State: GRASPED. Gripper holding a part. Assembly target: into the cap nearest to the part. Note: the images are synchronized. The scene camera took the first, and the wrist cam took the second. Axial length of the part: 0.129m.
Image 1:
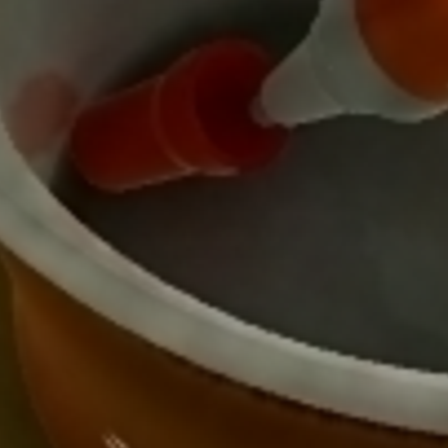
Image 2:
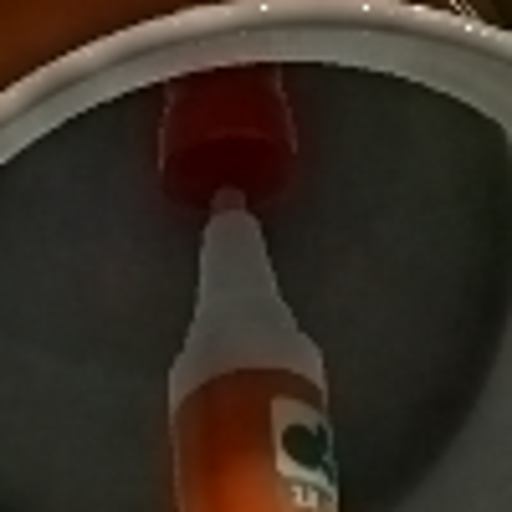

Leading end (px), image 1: [260, 112]
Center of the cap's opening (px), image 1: [239, 103]
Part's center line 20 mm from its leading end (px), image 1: [363, 55]
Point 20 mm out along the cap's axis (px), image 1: [365, 64]
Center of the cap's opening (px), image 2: [228, 173]
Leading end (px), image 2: [227, 194]
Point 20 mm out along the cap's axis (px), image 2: [238, 340]
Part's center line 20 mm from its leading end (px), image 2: [241, 340]
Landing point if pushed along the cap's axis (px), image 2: [227, 187]
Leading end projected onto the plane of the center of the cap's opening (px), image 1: [254, 114]
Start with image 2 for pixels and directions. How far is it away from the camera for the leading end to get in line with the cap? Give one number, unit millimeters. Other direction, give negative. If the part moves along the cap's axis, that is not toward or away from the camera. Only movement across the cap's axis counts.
-2.3
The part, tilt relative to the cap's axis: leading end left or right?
Left
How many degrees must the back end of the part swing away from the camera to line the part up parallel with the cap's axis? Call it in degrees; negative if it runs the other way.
10
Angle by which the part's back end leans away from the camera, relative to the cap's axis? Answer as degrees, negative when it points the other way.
-10
